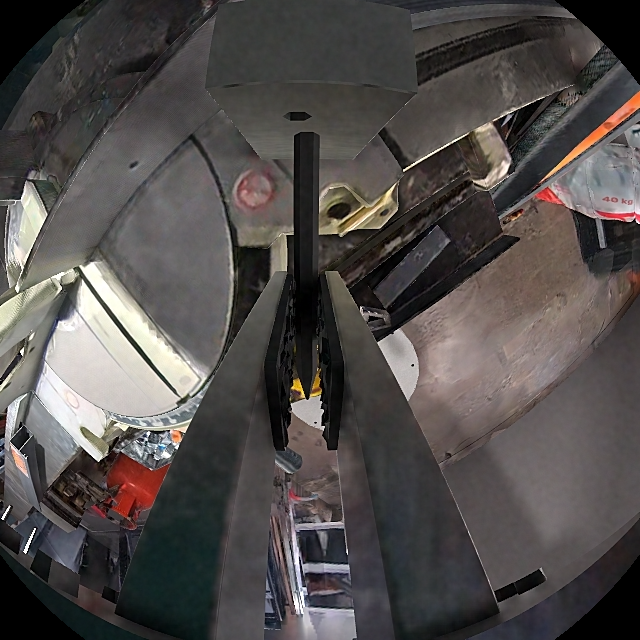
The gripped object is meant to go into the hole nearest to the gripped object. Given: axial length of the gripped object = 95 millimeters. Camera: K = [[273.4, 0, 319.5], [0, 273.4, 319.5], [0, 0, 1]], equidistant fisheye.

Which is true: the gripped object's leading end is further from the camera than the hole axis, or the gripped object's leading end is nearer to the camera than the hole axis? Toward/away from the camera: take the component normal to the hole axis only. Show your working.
Leading end at (306, 134), hole at (297, 116)
Gap along the axis ≈ 9.7 mm
Pushed straight in, it lands at (307, 107)
Its miss has a component of 9.5 px nearer to the camera
Scale that way ≈ 1.06 px/mm
Offset = 9.5 / 1.06 = 9.0 mm
=> nearer

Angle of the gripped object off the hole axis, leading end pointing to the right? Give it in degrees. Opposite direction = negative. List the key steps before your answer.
Leading end at (306, 134)
50 mm back along its center line: (306, 289)
If it were straight, that would be at (305, 290)
The difference has a component of 0.9 px to the right
At about 3.08 px/mm, that's 0.9 / 3.08 = 0.3 mm
Its rear end leans asin(0.3 / 50) = 0° that way
=> 0

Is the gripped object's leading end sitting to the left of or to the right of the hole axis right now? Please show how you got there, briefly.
Leading end at (306, 134), hole at (297, 116)
Gap along the axis ≈ 9.7 mm
Pushed straight in, it lands at (307, 107)
Its miss has a component of 10.1 px to the right
Scale that way ≈ 3.11 px/mm
Offset = 10.1 / 3.11 = 3.2 mm
=> right
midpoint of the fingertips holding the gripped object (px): (306, 304)
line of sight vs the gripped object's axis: 74 deg
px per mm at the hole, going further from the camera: 1.0
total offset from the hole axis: 9.5 mm
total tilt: 1 deg
